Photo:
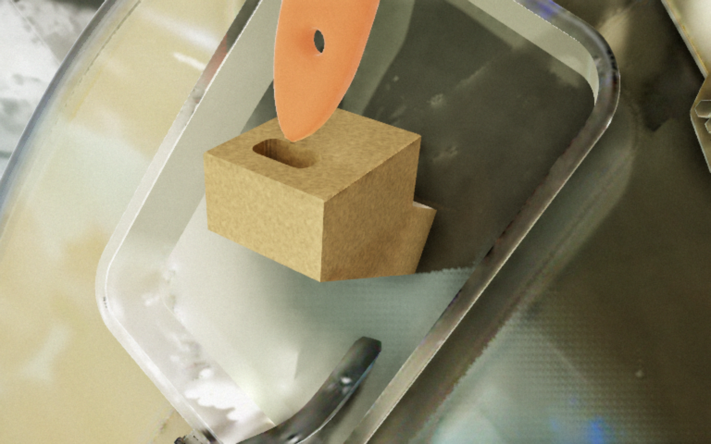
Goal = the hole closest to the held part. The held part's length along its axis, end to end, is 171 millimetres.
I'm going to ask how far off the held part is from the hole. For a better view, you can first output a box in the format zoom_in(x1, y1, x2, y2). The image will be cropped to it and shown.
zoom_in(140, 0, 410, 270)
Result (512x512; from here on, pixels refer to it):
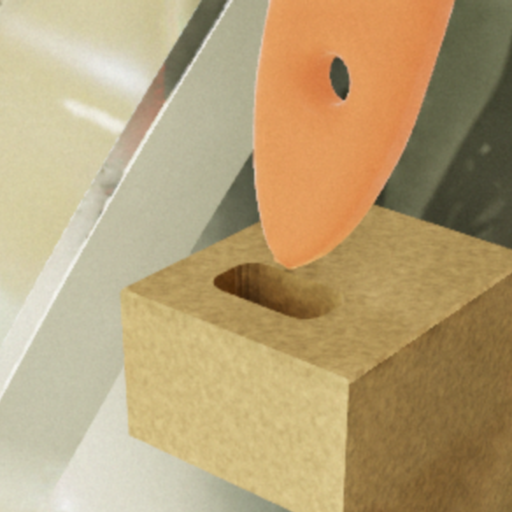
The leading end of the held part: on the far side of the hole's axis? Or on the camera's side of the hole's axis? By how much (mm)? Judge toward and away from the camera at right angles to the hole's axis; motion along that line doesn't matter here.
3.0 mm to the far side
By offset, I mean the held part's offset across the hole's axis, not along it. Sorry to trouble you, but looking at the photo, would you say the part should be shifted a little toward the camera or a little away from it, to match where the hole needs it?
toward
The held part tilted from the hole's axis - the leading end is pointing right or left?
Left
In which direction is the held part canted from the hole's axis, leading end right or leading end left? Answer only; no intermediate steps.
Left
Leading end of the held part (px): (292, 262)
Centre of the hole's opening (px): (278, 290)
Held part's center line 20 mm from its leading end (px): (328, 123)
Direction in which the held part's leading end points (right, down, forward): [-0.27, 0.83, 0.49]
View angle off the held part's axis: 65.7°
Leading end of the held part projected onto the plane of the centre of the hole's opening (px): (292, 280)
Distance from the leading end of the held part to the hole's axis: 3.6 mm
